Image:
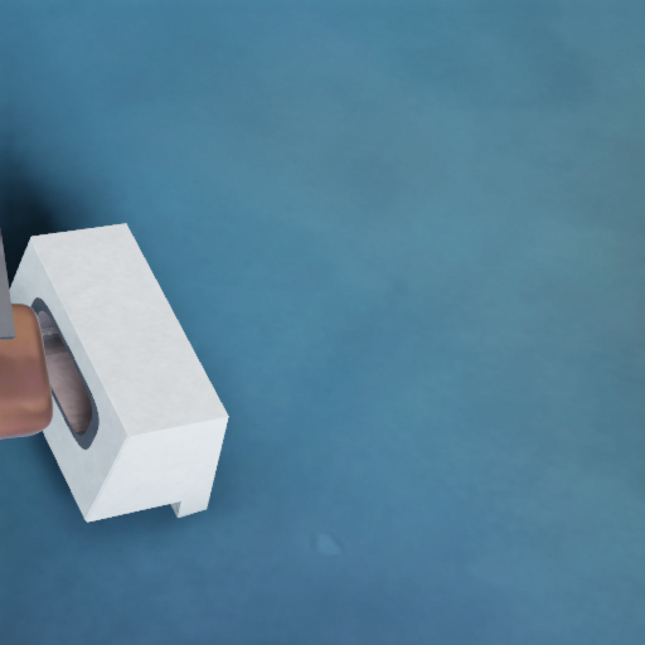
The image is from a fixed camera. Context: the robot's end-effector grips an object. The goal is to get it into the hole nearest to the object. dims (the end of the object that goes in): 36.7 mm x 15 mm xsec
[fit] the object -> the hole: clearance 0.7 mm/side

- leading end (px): [39, 369]
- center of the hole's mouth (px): [61, 372]
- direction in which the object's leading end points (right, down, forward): [0.78, -0.01, 0.63]
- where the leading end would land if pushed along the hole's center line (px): [77, 362]
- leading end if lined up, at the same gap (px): [23, 379]

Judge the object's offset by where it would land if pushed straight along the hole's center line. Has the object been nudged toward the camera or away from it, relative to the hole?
Toward it

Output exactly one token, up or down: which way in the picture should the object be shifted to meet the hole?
down

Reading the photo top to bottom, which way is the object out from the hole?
Toward the top

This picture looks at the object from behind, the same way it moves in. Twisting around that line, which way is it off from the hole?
Clockwise.

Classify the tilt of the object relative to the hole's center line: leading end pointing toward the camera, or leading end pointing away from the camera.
away

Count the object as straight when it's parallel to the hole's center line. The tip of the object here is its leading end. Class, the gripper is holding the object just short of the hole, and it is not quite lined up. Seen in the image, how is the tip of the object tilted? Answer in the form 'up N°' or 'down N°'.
down 7.2°
